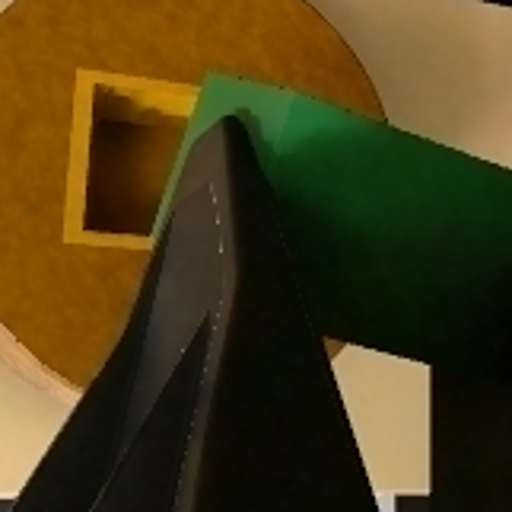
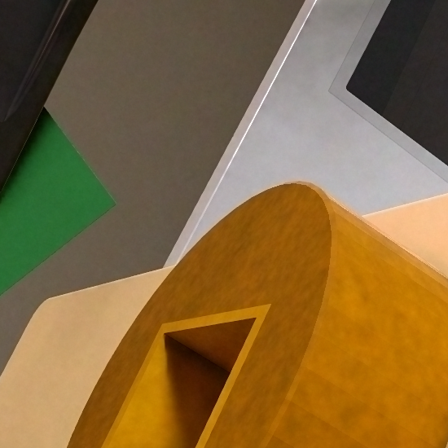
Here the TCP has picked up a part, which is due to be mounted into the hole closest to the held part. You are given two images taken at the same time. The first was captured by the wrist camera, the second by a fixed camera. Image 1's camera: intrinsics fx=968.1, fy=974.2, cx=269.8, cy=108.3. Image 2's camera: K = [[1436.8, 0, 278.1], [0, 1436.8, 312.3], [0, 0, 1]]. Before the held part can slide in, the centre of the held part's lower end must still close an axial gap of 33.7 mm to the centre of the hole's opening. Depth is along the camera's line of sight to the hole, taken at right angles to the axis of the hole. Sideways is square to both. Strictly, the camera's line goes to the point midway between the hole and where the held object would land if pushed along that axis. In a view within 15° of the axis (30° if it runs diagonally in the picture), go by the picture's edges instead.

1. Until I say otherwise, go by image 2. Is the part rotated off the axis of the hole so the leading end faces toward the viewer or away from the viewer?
toward

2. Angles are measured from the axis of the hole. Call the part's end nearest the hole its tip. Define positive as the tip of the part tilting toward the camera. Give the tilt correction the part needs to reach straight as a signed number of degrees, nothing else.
-4

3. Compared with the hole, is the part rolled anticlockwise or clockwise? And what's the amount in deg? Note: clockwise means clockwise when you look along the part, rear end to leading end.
clockwise, 11 degrees

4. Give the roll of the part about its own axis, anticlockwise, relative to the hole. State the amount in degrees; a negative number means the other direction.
-11

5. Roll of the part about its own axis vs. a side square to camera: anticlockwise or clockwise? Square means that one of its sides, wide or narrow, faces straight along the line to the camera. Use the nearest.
anticlockwise

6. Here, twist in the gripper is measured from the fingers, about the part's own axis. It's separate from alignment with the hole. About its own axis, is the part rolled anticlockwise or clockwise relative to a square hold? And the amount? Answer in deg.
clockwise, 1 degree

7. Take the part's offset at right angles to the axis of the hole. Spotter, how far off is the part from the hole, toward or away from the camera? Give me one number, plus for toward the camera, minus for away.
-8 mm

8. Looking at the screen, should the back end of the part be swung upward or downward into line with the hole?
downward

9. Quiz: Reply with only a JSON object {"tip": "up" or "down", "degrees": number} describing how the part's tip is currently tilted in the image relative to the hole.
{"tip": "down", "degrees": 21}
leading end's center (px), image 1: x=290, y=189
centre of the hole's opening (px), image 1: x=192, y=167
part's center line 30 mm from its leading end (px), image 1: x=372, y=231
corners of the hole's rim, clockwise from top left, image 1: x=94, y=82, x=289, y=111, x=287, y=248, x=82, y=230
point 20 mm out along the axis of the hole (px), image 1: x=229, y=141
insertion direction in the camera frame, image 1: [-0.38, 0.27, 0.88]
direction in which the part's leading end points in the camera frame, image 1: [-0.33, -0.10, 0.94]
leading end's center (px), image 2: x=33, y=250
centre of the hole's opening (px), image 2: x=175, y=391
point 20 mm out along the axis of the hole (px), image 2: x=82, y=337
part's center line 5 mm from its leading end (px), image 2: x=16, y=227
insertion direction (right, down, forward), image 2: [0.78, 0.49, 0.38]
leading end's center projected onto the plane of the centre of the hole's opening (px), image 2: x=187, y=343
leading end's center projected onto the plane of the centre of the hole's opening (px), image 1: x=217, y=225

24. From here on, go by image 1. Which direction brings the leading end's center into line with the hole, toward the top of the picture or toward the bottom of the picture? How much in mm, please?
up, 12 mm
